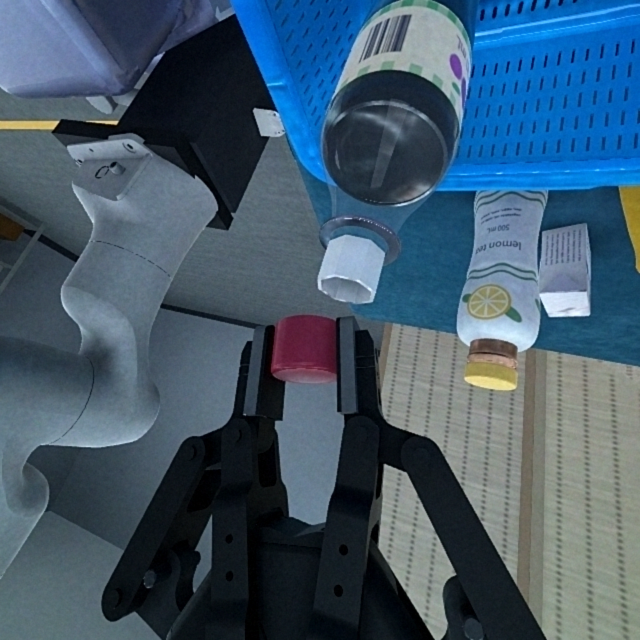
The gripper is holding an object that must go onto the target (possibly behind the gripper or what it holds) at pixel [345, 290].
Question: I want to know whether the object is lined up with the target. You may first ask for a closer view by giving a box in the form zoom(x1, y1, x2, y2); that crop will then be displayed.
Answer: zoom(220, 230, 410, 420)
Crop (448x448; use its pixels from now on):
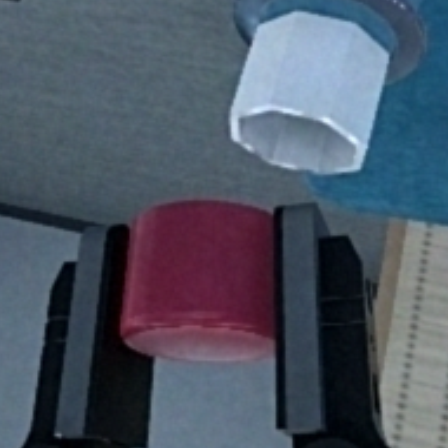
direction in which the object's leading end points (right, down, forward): [0.04, -0.91, 0.42]
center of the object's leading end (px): (211, 234)
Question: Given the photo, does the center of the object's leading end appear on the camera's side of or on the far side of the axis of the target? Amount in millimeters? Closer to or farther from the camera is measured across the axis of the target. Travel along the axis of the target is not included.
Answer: far side, 18 mm
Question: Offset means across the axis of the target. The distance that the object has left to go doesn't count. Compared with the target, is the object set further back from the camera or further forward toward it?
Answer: Further back
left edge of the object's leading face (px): (130, 228)
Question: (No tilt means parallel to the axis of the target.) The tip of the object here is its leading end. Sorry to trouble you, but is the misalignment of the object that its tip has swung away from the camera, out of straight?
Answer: Yes
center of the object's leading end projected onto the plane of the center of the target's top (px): (233, 165)
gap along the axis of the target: 14 mm
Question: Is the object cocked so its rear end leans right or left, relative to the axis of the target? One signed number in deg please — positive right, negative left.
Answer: +13
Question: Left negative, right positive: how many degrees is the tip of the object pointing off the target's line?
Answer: -13°
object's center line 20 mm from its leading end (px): (205, 342)
